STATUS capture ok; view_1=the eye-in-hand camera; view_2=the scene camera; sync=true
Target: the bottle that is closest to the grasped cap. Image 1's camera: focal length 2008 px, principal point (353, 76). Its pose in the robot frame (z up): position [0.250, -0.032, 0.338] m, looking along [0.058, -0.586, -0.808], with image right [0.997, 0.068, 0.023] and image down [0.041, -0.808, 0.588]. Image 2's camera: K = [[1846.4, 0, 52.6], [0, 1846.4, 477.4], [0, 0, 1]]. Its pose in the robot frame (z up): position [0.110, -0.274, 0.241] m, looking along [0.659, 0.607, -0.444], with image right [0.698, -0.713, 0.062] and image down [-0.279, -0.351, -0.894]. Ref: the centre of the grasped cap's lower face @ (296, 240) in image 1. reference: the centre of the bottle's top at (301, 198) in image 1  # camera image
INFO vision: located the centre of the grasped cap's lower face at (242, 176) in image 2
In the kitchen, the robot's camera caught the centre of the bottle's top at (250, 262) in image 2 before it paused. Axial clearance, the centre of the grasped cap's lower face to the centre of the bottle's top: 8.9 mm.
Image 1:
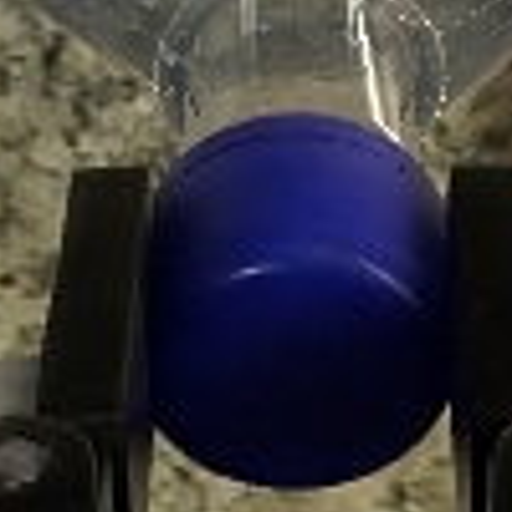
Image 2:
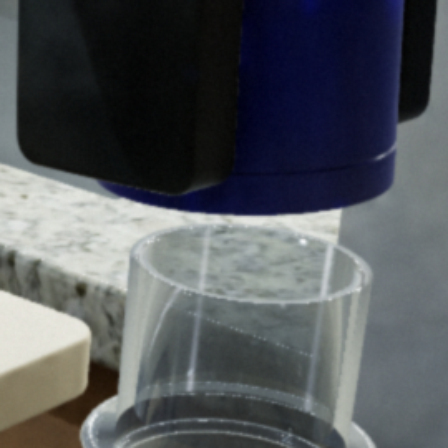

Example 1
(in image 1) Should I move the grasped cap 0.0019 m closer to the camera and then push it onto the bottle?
Not yet. That move goes the wrong way. Swing the grasped cap's tail end 5 degrees farther from the camera, pivoting on its leading end. Move the grasped cap 0.0019 m farther from the camera. Then push it straight on.
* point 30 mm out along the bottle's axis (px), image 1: (301, 405)
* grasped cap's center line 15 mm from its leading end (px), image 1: (295, 334)
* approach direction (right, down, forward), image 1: [-0.02, -0.59, 0.81]
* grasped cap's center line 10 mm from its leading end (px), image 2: (246, 78)
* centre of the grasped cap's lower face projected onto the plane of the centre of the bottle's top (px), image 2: (233, 258)
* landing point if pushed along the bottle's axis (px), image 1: (296, 184)
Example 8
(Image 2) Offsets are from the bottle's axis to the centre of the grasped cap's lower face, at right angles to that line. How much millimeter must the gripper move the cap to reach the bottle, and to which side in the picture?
1.9 mm to the right
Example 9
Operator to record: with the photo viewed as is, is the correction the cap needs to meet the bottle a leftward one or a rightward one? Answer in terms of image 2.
Rightward
